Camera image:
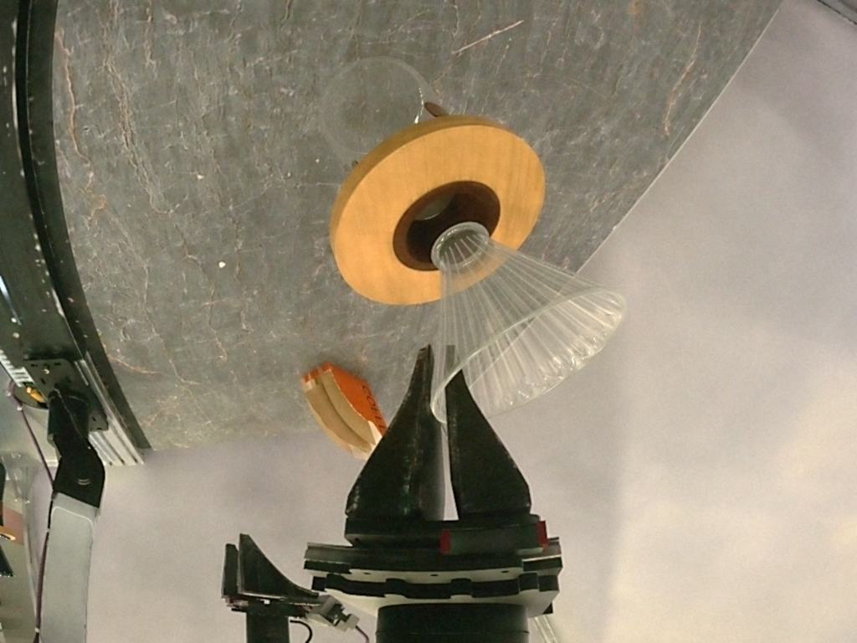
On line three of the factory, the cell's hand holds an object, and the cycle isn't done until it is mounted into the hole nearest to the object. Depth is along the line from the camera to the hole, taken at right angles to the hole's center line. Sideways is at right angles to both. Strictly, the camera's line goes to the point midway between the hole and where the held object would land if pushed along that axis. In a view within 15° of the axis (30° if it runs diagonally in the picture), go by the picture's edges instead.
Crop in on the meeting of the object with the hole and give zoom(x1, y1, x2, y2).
zoom(330, 80, 620, 370)
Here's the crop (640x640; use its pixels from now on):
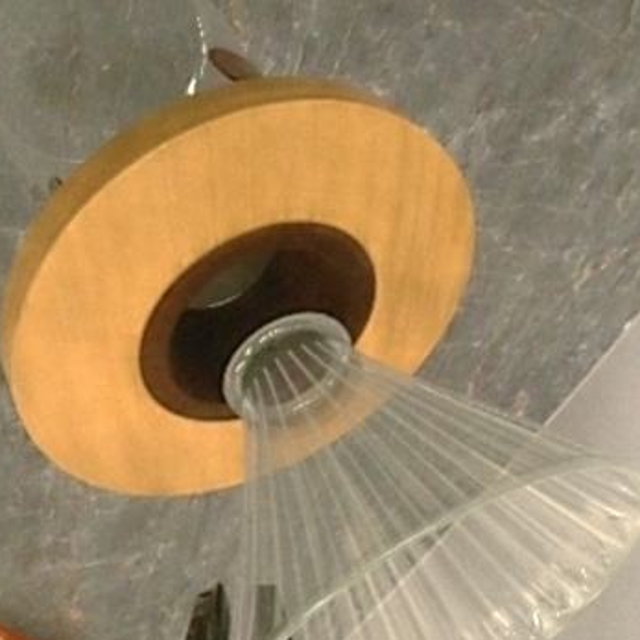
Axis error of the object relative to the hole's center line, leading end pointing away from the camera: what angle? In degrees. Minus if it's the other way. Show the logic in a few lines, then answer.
Leading end at (286, 366)
50 mm back along its center line: (385, 521)
If it were straight, that would be at (386, 526)
The difference has a component of 4.8 px closer to the camera
At about 1.96 px/mm, that's 4.8 / 1.96 = 2.4 mm
Its tail end leans asin(2.4 / 50) = 3° that way, so its leading end points farther from the camera
=> 3
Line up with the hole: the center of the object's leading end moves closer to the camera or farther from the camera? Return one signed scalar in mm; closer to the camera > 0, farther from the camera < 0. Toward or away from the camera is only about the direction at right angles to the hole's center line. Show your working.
Leading end at (286, 366), hole at (263, 330)
Gap along the axis ≈ 4.3 mm
Pushed straight in, it lands at (278, 354)
Its miss has a component of 28.7 px farther from the camera
Scale that way ≈ 2.62 px/mm
Offset = 28.7 / 2.62 = 11.0 mm
=> 11.0
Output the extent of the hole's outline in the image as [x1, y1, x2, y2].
[171, 250, 349, 401]
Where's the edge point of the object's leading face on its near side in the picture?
(260, 326)
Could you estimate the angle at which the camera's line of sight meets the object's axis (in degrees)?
50°
